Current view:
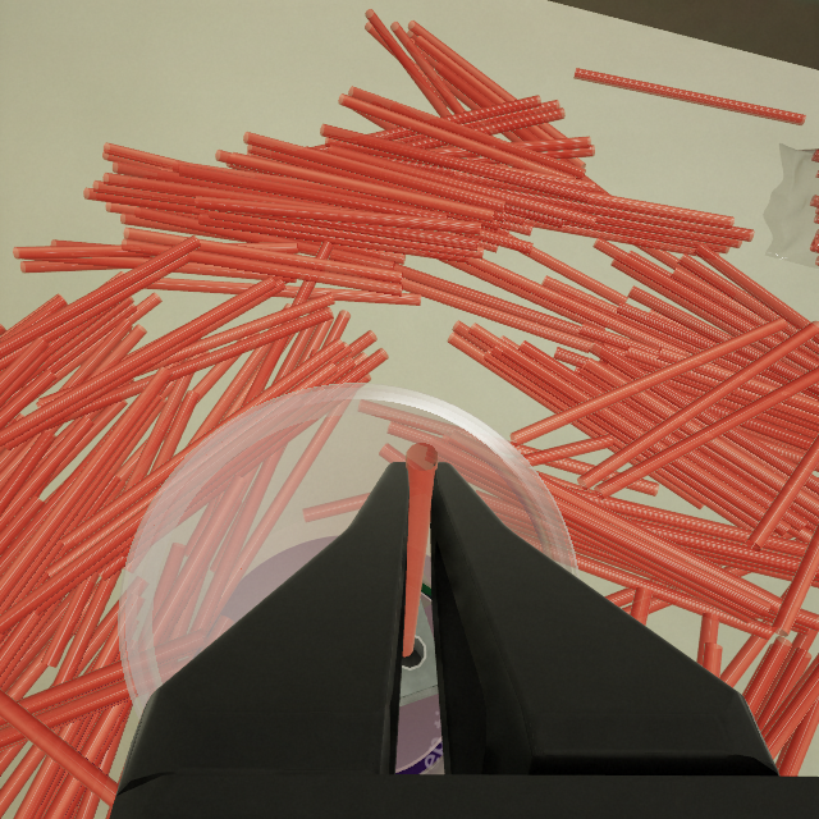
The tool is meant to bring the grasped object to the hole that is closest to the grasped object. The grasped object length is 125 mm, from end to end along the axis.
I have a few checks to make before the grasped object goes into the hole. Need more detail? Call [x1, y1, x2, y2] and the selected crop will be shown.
[340, 580, 470, 710]
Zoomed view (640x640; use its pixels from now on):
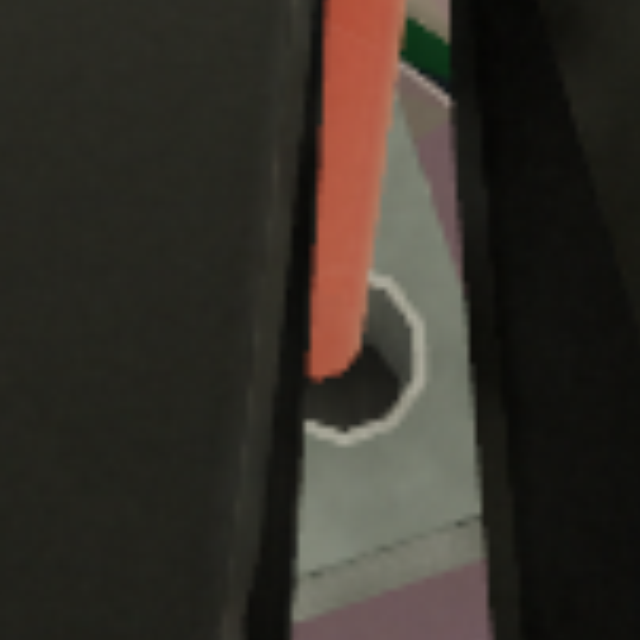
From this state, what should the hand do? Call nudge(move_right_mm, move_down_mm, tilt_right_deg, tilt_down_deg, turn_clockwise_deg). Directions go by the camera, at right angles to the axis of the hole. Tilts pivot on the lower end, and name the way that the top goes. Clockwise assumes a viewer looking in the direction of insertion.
nudge(1.7, -0.2, 0, 5, 0)
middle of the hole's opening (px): (342, 352)
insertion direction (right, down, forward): [-0.02, 0.46, 0.89]
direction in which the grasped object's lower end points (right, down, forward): [-0.03, 0.53, 0.85]
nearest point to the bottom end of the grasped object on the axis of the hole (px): (345, 331)
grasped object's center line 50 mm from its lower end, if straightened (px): (334, 164)
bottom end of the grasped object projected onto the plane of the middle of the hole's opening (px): (315, 355)
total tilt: 4.6 degrees
